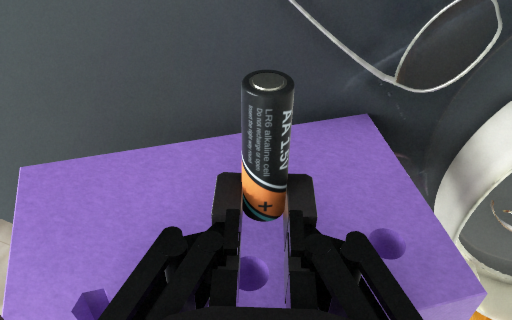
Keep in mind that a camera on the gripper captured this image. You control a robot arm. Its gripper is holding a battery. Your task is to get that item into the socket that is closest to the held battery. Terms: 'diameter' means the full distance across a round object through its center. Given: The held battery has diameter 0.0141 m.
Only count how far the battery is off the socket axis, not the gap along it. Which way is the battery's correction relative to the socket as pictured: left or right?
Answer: Left
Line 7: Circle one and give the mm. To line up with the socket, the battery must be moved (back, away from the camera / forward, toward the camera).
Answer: Forward, toward the camera, 3.0 mm
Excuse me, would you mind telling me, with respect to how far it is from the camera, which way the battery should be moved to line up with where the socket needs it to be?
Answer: Nearer the camera
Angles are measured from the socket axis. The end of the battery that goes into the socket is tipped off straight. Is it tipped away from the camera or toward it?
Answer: toward
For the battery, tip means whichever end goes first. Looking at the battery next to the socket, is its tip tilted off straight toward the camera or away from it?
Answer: Its tip is tilted off toward the camera.
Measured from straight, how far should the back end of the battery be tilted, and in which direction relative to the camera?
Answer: 5°, toward the camera
